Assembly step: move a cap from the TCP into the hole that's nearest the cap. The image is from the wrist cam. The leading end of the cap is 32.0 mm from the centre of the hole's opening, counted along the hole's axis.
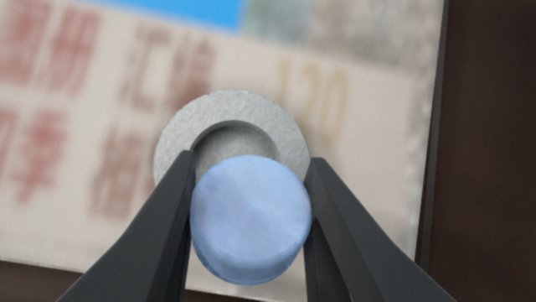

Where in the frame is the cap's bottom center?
[247, 229]

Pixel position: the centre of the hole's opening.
[234, 166]

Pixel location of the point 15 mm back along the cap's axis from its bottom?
[252, 205]

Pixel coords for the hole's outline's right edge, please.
[281, 167]

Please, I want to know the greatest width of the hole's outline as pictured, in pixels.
95 px

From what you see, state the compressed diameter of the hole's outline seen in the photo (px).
94 px

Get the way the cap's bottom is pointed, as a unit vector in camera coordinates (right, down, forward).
[-0.13, 0.56, 0.82]

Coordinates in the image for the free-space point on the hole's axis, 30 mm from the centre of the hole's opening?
[239, 154]

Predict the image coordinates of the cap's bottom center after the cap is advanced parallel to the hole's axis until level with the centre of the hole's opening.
[239, 224]

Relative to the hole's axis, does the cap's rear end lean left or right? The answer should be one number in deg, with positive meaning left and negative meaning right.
0

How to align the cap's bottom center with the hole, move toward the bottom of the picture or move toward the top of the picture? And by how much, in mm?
up, 21.5 mm

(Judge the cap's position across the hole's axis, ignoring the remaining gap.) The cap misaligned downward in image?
Yes

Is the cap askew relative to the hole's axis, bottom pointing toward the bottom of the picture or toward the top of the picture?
down

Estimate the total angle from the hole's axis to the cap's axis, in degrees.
25°
